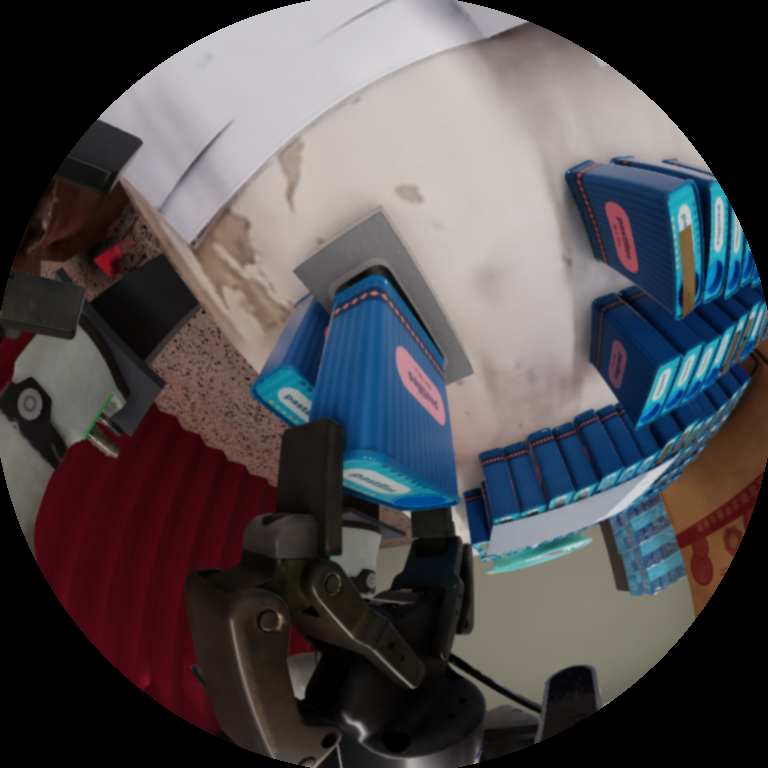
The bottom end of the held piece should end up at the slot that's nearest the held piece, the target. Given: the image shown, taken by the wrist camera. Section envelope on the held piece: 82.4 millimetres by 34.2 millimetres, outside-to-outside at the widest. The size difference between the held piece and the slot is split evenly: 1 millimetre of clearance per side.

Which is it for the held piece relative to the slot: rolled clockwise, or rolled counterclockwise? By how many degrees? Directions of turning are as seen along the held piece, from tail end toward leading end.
counterclockwise, 1°

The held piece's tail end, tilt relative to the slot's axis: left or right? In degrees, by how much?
left, 2°

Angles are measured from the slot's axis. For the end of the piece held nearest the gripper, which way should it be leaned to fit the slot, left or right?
right

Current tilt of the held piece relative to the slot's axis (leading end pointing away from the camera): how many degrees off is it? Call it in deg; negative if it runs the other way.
-10

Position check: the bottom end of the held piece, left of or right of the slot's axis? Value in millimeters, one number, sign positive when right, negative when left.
-0.2

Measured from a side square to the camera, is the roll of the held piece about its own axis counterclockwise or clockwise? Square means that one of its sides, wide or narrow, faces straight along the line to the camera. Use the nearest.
counterclockwise

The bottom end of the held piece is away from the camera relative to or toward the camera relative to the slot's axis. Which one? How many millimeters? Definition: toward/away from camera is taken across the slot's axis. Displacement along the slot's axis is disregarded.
toward, 1.5 mm

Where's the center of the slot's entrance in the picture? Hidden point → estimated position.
(394, 330)

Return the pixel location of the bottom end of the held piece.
(394, 334)

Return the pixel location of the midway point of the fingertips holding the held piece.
(386, 431)

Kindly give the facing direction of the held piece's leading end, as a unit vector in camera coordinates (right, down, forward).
[0.02, -0.80, 0.60]

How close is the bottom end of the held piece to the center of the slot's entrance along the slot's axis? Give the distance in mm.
7.2 mm

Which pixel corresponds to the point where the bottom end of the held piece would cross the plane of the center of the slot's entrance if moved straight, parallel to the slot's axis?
(393, 328)
